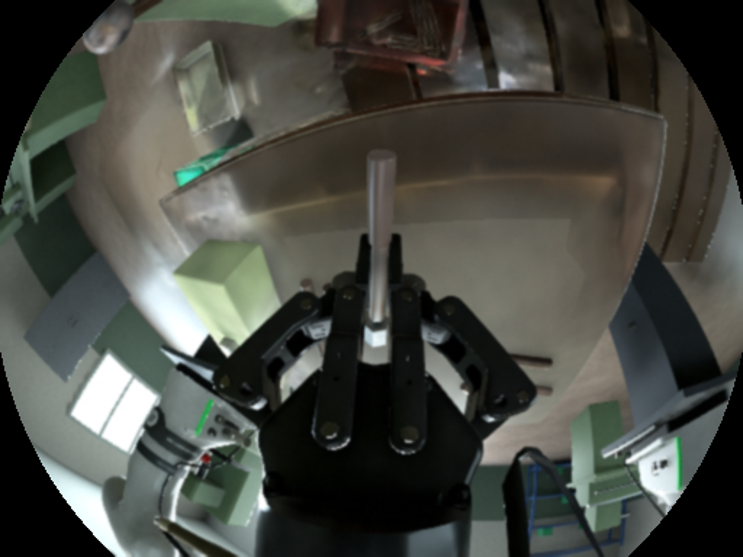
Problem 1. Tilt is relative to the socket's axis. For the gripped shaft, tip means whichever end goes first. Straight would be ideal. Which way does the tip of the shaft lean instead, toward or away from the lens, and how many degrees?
Away from the lens, 8°
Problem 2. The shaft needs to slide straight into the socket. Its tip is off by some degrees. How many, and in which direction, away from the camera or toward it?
8 degrees, away from the camera.
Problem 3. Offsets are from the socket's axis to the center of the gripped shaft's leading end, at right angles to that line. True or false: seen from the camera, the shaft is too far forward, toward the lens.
True
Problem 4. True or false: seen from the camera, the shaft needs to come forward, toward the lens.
False
